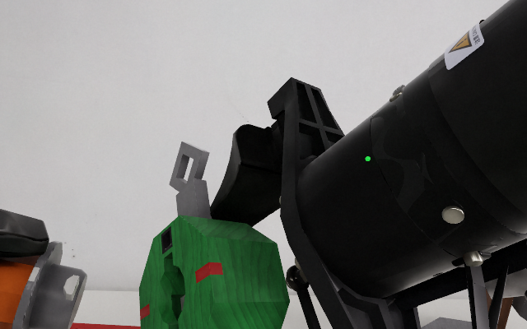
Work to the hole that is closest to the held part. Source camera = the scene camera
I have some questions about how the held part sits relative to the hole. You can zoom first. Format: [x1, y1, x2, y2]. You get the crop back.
[0, 49, 280, 329]
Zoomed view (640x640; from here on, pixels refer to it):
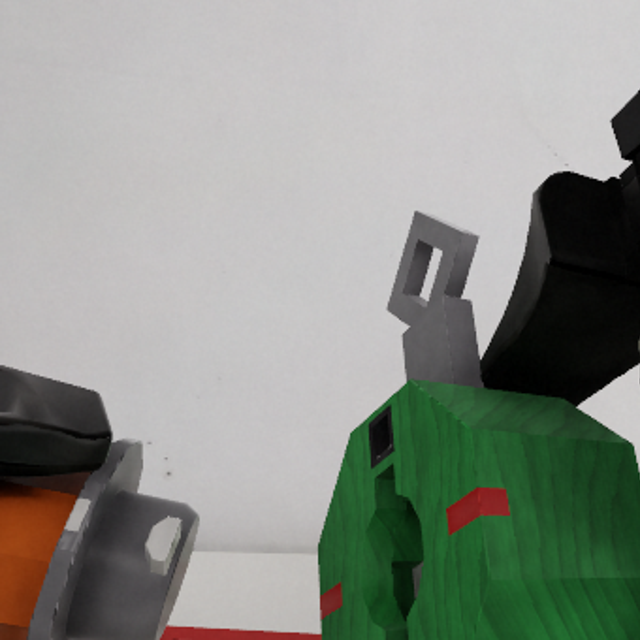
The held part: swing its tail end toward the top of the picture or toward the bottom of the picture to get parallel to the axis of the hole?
down
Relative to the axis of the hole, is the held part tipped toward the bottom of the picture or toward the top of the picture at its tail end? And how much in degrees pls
12° up
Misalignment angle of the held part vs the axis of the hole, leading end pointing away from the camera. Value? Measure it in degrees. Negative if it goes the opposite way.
-22
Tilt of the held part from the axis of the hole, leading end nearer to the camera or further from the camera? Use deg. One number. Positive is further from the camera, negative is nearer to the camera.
-22
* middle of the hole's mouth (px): (391, 560)
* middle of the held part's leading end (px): (178, 577)
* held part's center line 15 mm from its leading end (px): (84, 560)
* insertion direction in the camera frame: [0.77, 0.18, 0.61]
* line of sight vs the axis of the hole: 62°
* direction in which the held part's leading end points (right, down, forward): [0.93, 0.28, 0.23]
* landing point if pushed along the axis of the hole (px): (391, 573)
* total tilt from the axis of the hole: 25°
